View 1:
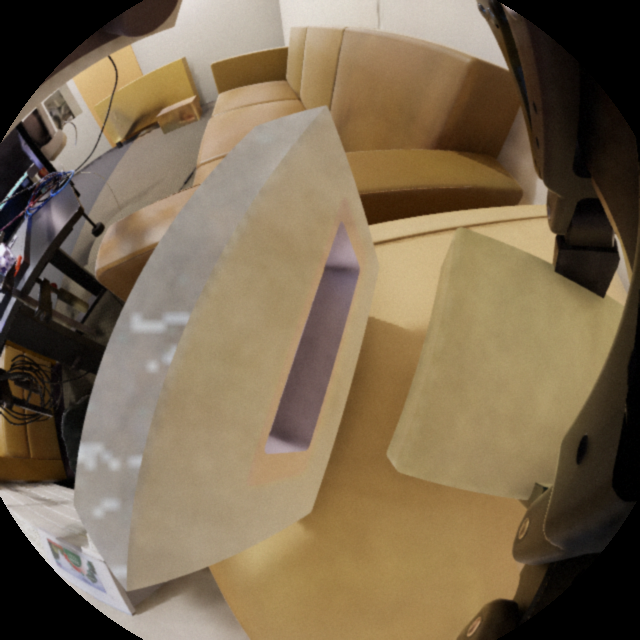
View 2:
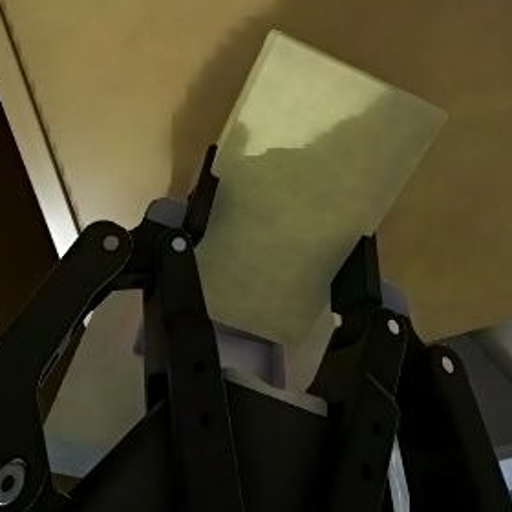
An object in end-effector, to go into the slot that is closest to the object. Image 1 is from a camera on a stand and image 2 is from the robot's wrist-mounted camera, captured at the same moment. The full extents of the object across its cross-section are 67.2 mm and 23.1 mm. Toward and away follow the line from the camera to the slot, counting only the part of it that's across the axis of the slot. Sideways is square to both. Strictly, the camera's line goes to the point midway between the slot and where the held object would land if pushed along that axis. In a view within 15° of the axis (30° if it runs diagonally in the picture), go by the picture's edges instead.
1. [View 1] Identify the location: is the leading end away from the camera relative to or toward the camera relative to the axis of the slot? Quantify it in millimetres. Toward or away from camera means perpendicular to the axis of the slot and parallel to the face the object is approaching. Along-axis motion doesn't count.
toward, 1.3 mm
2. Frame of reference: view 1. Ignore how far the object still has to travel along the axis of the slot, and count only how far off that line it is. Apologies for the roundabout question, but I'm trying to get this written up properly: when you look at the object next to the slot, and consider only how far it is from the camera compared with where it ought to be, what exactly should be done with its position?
Move it farther from the camera
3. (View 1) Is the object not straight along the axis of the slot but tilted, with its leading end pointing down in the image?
no
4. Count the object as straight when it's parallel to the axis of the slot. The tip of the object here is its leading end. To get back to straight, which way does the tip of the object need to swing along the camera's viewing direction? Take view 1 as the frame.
Away from the camera
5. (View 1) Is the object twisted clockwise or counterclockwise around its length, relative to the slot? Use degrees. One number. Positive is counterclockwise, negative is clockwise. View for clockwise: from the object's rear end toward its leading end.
-0.3
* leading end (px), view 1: [429, 339]
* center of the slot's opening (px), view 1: [324, 337]
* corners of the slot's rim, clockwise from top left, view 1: [341, 218], [360, 268], [308, 450], [262, 454]
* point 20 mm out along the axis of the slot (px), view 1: [389, 348]
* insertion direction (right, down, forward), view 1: [-0.90, -0.12, 0.43]
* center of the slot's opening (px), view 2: [213, 340]
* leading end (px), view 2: [226, 304]
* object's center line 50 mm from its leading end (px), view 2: [277, 212]
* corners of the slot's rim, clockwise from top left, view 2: [149, 294], [281, 329], [285, 390], [131, 353]
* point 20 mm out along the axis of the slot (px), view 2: [226, 315]
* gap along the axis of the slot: 30.9 mm
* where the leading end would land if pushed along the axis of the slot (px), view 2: [206, 343]
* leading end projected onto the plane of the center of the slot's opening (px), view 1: [325, 324]
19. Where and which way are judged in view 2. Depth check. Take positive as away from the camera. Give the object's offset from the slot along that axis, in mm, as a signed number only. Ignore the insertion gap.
-3.4
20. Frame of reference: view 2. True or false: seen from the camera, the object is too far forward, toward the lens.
True
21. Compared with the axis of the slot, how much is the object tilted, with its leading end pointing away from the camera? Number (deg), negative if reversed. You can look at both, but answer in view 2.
-12.7
